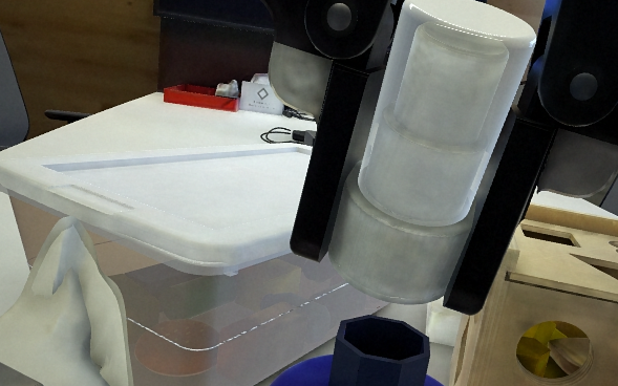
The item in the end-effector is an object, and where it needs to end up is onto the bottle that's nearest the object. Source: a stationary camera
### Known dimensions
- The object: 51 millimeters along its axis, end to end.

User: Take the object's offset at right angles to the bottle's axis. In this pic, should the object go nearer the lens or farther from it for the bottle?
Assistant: Farther
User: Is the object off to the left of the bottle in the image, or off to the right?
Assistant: It's off to the left.
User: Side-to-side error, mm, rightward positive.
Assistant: -1.3 mm
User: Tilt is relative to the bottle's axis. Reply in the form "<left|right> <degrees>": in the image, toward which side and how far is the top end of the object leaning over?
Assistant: right 6
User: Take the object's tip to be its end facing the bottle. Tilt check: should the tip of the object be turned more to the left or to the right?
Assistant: right
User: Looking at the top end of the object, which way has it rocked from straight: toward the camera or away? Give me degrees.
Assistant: Toward the camera, 20°
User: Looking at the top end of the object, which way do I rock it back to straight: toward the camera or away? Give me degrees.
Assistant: Away from the camera, 20°
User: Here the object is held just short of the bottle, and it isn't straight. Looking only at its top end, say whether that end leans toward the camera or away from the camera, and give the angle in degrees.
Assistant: Toward the camera, 20°
